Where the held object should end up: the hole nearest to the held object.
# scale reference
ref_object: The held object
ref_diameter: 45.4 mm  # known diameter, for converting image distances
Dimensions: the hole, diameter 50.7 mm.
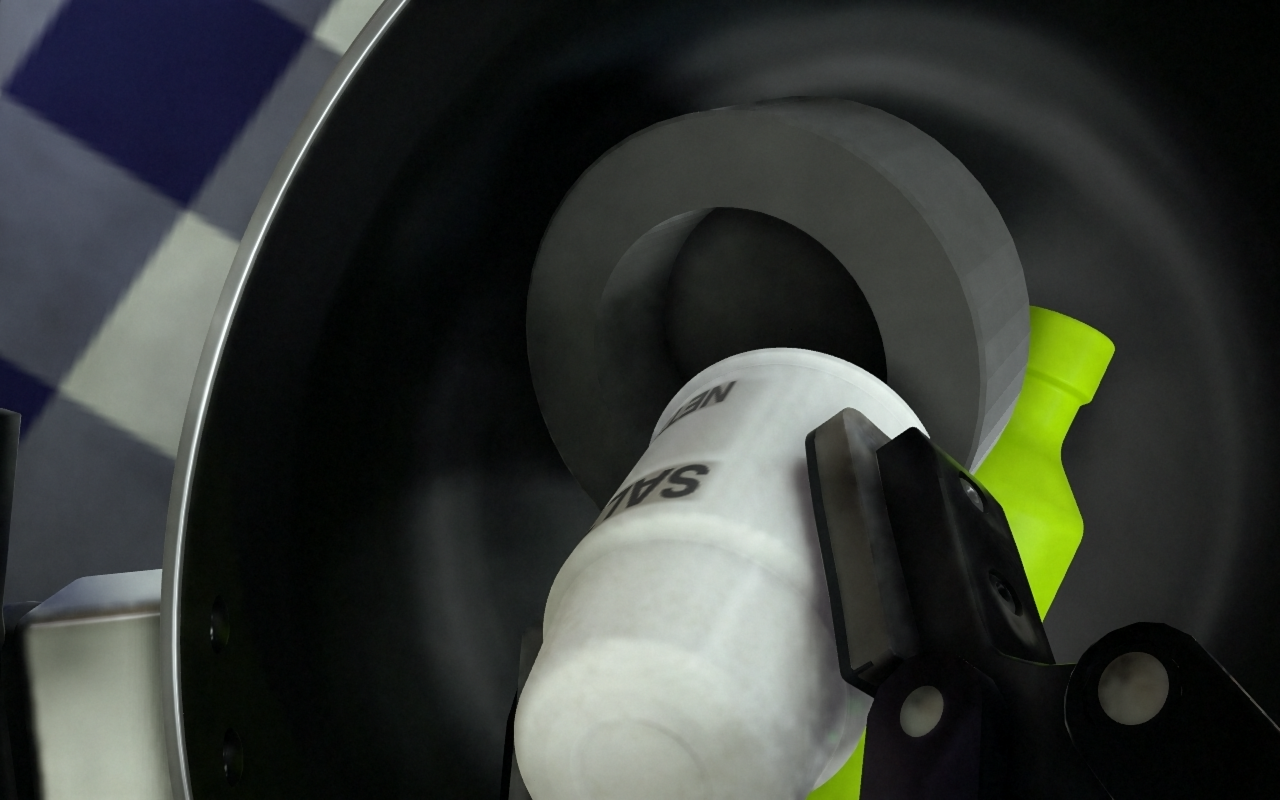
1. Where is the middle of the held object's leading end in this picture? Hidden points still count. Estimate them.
(791, 489)

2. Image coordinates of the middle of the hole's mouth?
(731, 367)

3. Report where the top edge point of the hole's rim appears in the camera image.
(735, 207)

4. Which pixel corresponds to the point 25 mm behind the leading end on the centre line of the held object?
(751, 566)

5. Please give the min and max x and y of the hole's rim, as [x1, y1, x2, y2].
[594, 207, 886, 516]

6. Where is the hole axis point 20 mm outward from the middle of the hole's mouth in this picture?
(672, 404)

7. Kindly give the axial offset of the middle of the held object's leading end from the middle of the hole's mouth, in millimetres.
8

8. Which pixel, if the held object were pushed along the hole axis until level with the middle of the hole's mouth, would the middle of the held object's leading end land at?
(809, 472)

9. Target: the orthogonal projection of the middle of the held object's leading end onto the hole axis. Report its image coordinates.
(710, 380)

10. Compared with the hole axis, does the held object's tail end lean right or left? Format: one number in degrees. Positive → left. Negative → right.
-10

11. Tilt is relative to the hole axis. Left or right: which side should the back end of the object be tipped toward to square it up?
Left

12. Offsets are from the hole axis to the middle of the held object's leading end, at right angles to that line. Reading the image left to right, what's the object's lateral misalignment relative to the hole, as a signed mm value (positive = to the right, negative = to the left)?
+14 mm

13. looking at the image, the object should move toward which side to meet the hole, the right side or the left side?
the left side

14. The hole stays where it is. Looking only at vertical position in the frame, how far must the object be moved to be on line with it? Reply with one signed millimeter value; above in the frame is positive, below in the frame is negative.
+15 mm

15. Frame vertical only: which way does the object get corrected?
Toward the top

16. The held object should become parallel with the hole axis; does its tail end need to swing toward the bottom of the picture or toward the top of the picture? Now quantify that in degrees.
1 degree up

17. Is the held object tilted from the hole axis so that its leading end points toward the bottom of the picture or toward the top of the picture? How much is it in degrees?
1 degree up
